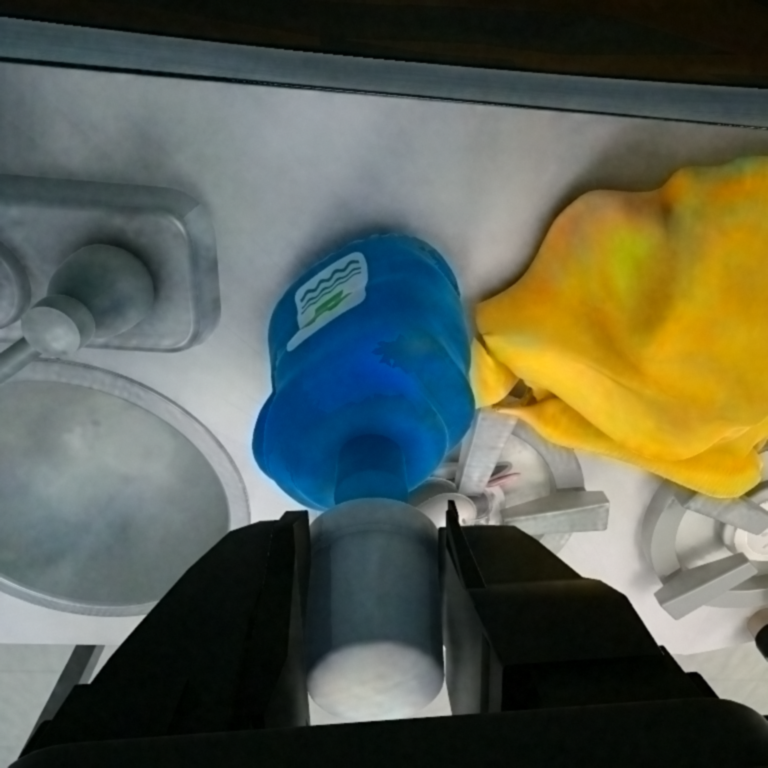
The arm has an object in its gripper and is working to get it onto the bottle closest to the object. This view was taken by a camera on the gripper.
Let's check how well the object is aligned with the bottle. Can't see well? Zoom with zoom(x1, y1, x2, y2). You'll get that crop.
zoom(110, 320, 540, 750)
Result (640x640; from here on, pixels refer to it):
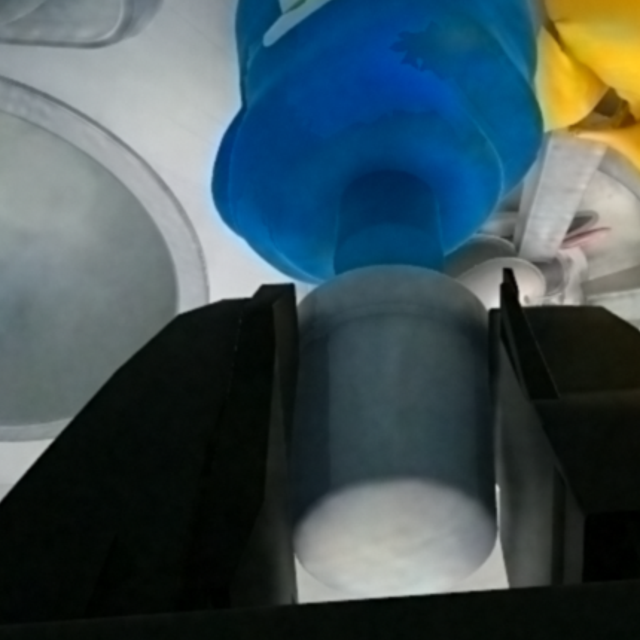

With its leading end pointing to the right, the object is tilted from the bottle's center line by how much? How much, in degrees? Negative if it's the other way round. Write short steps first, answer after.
Leading end at [389, 342]
20 mm back along its center line: [394, 503]
If it were straight, that would be at [393, 504]
The difference has a component of 0.8 px to the right
At about 10.5 px/mm, that's 0.8 / 10.5 = 0.1 mm
Its back end leans asin(0.1 / 20) = 0° that way
=> 0

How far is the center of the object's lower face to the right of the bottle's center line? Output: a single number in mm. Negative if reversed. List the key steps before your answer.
Leading end at [389, 342], bottle at [389, 266]
Gap along the axis ≈ 16.1 mm
Pushed straight on, it lands at [387, 251]
Its miss has a component of 1.4 px to the left
Scale that way ≈ 7.31 px/mm
Offset = 1.4 / 7.31 = 0.2 mm
=> -0.2

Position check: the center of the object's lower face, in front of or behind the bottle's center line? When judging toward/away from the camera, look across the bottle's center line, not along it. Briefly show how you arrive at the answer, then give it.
Leading end at [389, 342], bottle at [389, 266]
Gap along the axis ≈ 16.1 mm
Pushed straight on, it lands at [387, 251]
Its miss has a component of 15.2 px toward the viewer
Scale that way ≈ 5.59 px/mm
Offset = 15.2 / 5.59 = 2.7 mm
=> In front

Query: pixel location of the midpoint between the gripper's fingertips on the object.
[389, 355]

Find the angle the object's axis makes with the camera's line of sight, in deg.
47°

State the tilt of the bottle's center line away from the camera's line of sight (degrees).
42°

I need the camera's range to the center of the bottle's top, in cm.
10.9 cm

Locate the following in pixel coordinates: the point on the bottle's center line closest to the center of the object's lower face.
[391, 359]

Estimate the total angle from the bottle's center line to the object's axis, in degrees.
1°
